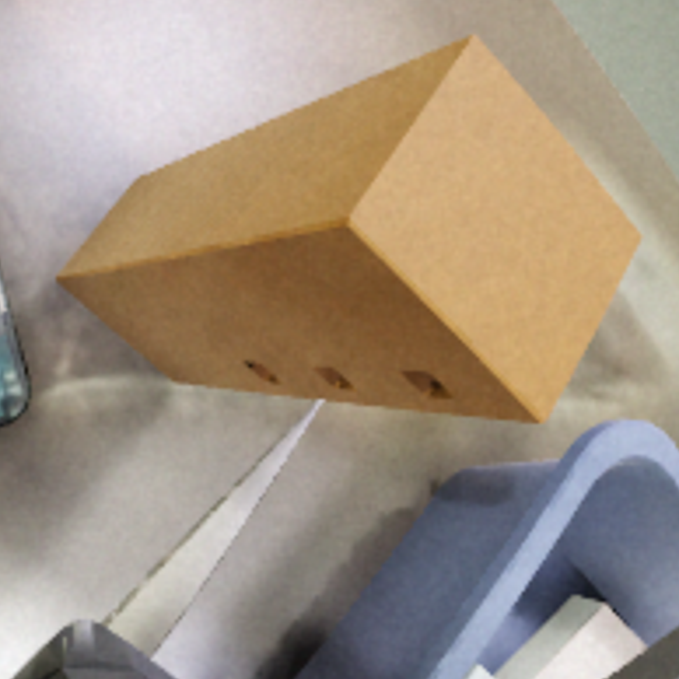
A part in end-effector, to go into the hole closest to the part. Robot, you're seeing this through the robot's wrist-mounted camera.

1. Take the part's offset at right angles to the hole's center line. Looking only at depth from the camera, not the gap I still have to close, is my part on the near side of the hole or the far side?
It's on the far side.

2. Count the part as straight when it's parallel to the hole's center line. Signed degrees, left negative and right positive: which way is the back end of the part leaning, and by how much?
-3°

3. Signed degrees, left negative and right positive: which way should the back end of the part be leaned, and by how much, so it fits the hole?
+3°

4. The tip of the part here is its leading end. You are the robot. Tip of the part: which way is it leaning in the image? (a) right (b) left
a
